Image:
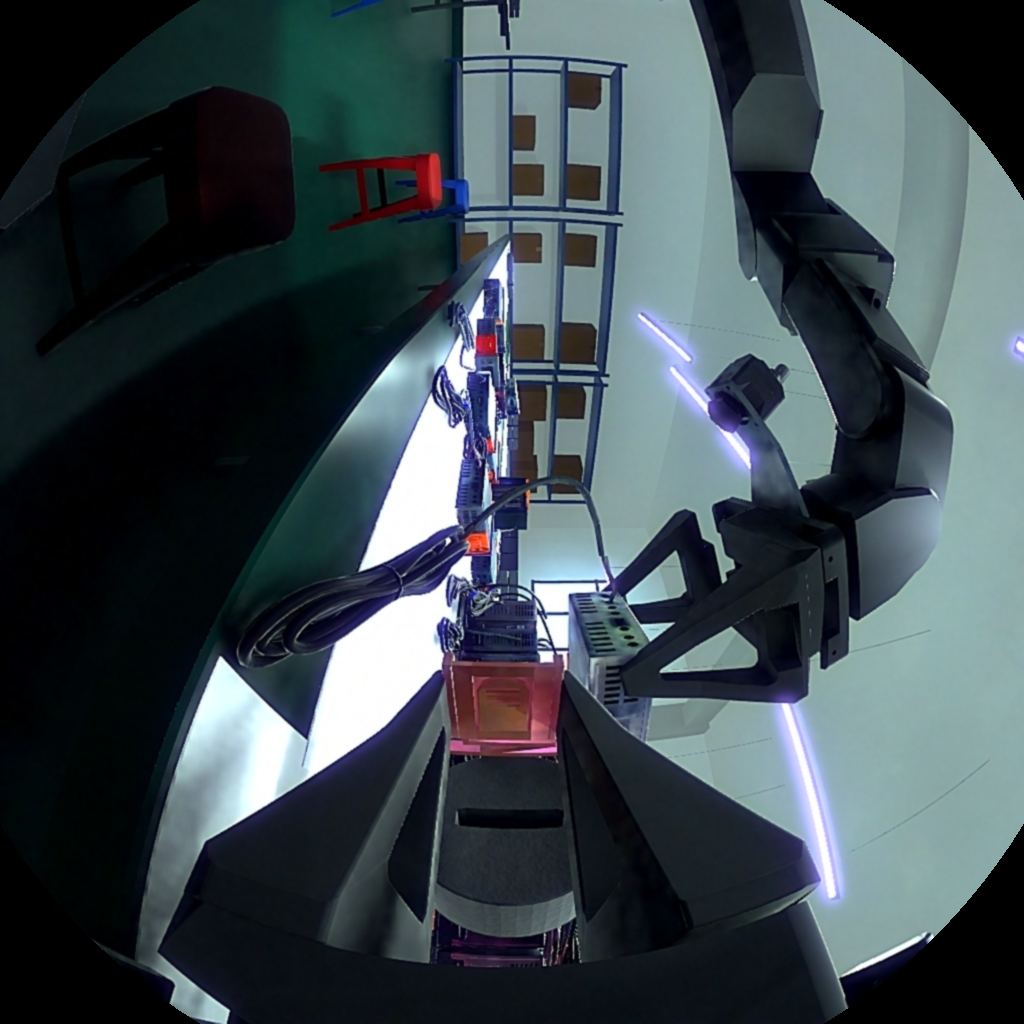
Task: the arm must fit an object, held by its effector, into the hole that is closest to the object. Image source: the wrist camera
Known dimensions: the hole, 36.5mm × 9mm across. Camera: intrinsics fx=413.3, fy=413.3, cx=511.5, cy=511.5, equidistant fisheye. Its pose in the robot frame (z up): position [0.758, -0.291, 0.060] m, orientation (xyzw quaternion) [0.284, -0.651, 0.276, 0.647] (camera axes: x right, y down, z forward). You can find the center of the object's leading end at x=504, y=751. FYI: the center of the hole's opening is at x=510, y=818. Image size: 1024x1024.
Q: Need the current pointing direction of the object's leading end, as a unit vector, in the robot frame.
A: [-0.92, 0.39, 0.00]
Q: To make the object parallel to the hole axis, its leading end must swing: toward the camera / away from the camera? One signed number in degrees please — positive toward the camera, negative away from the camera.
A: 11
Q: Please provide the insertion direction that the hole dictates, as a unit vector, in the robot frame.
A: [-0.83, 0.56, 0.00]
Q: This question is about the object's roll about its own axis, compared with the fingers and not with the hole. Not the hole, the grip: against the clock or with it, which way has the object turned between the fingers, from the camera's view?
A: with
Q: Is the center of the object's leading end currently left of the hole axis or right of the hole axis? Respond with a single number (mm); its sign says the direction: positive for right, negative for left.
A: -2.0
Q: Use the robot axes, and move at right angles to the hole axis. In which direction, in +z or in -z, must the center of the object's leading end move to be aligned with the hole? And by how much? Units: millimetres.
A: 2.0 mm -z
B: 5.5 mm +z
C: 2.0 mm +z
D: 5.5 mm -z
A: C
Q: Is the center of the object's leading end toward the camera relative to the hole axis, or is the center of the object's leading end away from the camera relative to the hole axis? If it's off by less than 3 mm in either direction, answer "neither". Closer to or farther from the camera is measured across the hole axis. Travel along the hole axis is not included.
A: neither
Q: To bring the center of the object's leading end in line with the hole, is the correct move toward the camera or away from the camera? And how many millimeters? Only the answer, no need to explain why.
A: 0.2 mm away
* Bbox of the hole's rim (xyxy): [454, 807, 566, 827]
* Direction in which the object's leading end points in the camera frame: [0.00, 0.94, 0.34]
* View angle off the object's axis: 37°
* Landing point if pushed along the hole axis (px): x=504, y=819
